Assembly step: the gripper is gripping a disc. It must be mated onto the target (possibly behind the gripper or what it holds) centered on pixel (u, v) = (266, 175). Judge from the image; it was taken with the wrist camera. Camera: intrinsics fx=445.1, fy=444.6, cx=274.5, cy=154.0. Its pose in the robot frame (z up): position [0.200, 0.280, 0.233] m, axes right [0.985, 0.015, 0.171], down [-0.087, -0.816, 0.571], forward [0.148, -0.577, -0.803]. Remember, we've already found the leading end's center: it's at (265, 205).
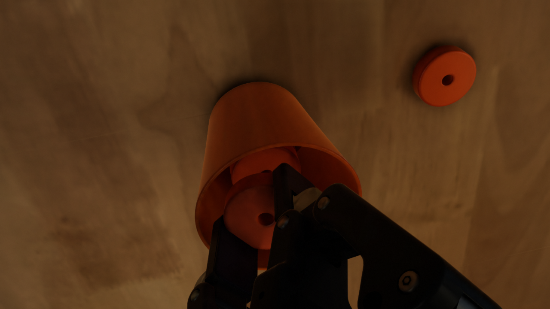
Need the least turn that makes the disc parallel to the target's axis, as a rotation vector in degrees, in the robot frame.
[4, 9, 0]

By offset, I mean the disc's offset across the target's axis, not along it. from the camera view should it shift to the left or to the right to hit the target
to the right

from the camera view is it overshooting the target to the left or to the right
to the left

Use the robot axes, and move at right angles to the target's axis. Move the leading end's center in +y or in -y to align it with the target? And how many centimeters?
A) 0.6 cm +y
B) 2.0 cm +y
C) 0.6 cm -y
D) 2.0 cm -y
C

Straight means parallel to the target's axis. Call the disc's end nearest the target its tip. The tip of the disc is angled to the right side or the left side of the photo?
It is angled to the right side.

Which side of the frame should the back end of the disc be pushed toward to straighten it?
Right

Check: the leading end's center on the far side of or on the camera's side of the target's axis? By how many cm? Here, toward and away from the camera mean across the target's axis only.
Camera's side, 0.7 cm

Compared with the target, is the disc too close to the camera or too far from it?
Too close

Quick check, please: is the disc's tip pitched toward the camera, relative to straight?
No

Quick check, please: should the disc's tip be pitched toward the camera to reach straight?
Yes

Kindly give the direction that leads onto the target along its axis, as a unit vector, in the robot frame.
[0.00, 0.00, -1.00]

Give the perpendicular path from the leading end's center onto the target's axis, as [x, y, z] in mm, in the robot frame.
[5.2, -6.3, 0.0]
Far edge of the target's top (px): (273, 201)
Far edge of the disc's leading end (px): (272, 235)
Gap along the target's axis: 3.0 cm
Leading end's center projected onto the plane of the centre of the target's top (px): (256, 166)
